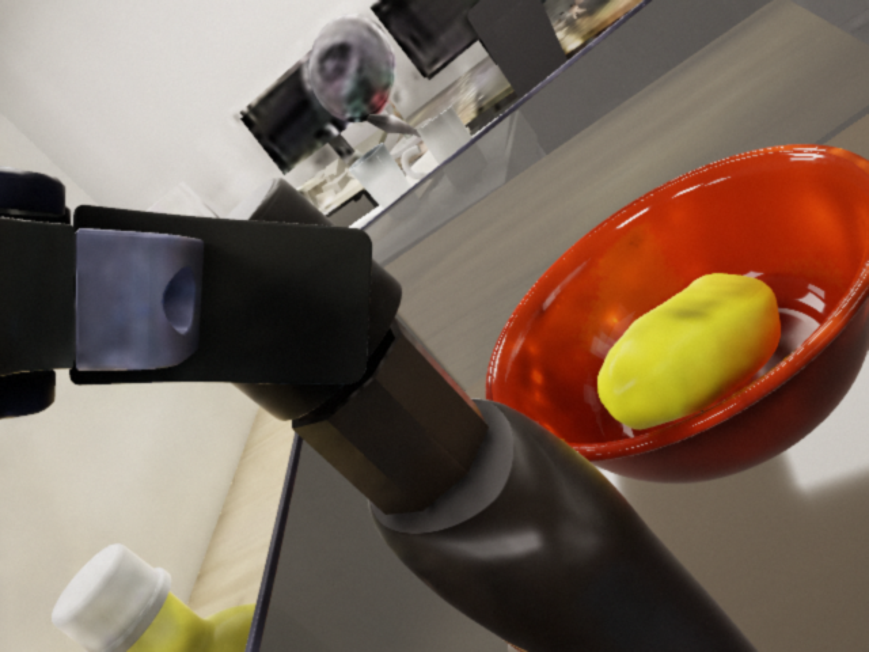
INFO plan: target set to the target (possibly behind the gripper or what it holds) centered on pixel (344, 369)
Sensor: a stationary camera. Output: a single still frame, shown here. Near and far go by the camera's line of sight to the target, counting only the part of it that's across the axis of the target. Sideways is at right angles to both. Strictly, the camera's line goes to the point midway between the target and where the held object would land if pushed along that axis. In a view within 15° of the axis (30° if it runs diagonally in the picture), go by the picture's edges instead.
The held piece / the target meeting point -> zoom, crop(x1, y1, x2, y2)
crop(250, 260, 460, 470)
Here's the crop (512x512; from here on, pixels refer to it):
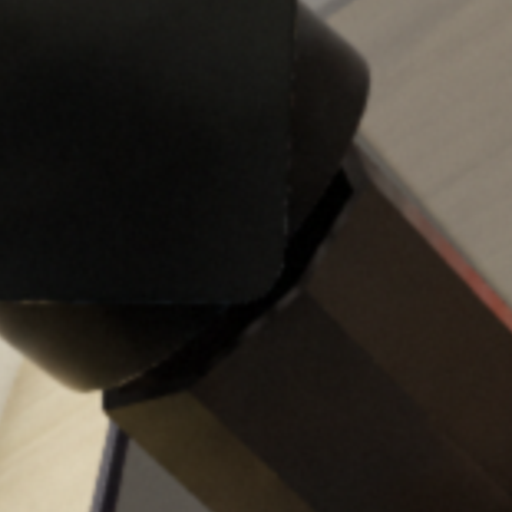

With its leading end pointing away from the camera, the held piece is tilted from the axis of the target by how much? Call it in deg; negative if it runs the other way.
1

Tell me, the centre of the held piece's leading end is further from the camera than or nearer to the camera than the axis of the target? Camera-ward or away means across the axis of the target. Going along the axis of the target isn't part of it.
Further

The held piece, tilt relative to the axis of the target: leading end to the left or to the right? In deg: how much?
Right, 4 deg

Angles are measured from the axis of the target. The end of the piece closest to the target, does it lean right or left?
It leans right.

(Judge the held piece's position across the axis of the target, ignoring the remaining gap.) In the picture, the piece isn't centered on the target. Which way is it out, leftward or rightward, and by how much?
Rightward, 1.6 mm

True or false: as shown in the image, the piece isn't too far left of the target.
True
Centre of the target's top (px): [230, 268]
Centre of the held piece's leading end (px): [213, 217]
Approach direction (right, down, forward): [0.62, 0.69, 0.37]
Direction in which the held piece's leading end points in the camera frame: [0.67, 0.64, 0.39]
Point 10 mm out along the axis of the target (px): [129, 166]
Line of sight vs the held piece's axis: 72 deg
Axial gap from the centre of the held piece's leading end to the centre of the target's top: 2.6 mm
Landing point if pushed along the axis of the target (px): [238, 242]
